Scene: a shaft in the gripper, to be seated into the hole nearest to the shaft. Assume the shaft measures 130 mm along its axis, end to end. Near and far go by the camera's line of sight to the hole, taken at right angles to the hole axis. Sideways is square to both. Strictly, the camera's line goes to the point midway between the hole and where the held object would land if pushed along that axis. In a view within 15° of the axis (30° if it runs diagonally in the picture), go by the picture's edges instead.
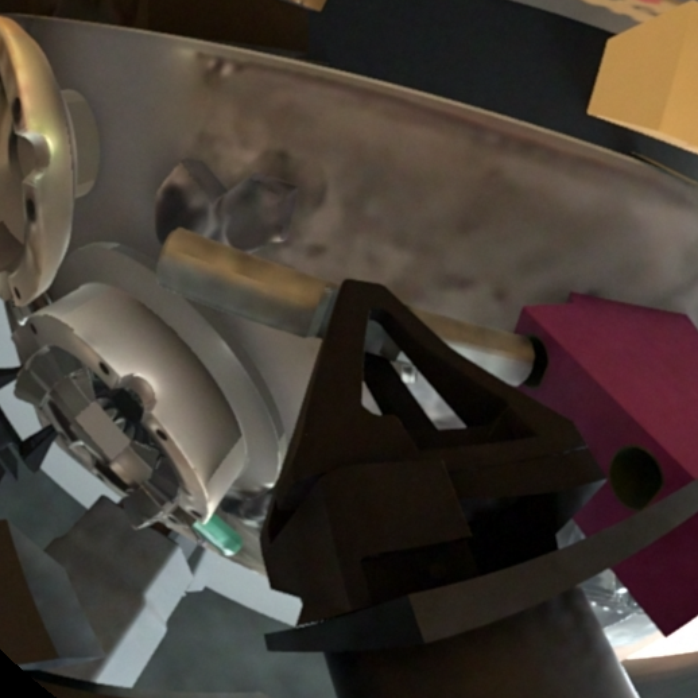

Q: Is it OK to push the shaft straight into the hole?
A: No. Tilt the shaft's rear end 15° toward the bottom of the picture, pivoting on its leading end. Move the shaft 2 mm toward the viewer. Then guide it straight in.
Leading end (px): x=520, y=361
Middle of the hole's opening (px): x=531, y=361
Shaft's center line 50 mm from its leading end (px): x=399, y=333
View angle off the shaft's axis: 55°
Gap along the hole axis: 4 mm
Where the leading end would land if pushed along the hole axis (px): x=528, y=360
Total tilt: 15°
